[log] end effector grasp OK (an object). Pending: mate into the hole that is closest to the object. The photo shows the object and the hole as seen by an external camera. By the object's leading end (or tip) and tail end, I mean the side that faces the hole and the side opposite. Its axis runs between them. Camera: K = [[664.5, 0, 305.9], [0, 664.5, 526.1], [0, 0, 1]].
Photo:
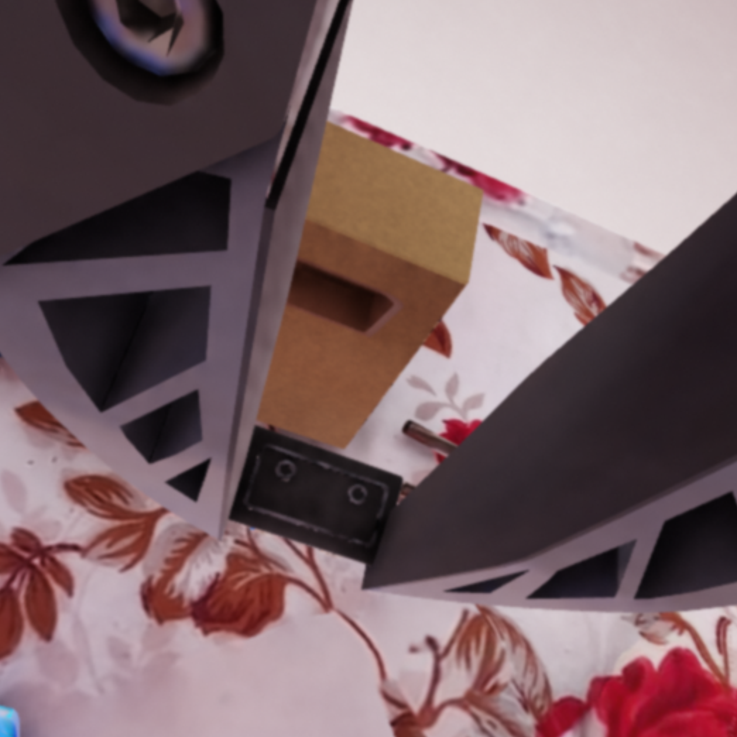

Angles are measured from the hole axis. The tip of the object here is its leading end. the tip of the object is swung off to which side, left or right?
right
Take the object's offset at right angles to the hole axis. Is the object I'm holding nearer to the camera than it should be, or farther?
It's nearer than it should be.
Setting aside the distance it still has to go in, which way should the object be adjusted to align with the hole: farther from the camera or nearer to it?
Farther
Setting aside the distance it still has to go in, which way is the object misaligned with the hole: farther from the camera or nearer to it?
Nearer
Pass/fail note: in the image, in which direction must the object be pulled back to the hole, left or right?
Left
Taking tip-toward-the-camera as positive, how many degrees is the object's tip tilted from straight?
15 degrees
